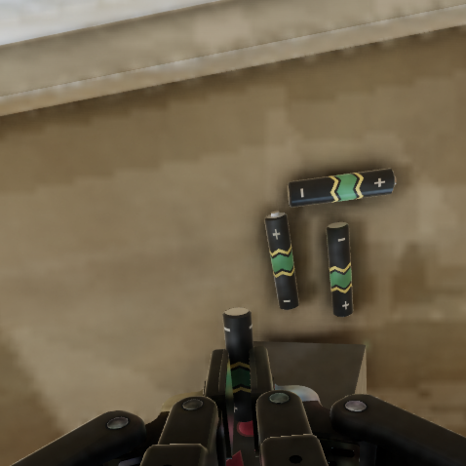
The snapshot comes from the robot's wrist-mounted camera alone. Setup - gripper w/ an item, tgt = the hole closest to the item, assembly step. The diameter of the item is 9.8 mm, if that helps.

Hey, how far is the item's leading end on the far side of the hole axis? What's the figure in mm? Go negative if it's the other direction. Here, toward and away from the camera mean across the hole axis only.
+1.9
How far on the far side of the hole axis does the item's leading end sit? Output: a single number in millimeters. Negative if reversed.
+1.9
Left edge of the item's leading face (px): (234, 420)
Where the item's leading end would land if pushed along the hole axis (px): (246, 423)
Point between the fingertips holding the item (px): (241, 372)
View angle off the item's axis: 56°
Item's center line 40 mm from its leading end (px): (237, 321)
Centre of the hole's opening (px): (252, 425)
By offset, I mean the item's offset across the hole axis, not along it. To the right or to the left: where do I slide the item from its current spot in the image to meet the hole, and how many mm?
To the right, 2.1 mm
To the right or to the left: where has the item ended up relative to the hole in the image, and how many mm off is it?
To the left, 2.1 mm
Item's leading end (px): (245, 419)
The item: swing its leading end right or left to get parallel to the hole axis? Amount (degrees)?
Right, 8°
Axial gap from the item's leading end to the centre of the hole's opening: 2.2 mm
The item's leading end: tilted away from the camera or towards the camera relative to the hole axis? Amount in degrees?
Towards, 6°
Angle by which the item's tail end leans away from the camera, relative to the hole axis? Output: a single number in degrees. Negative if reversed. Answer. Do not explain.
+6
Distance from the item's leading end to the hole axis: 2.8 mm
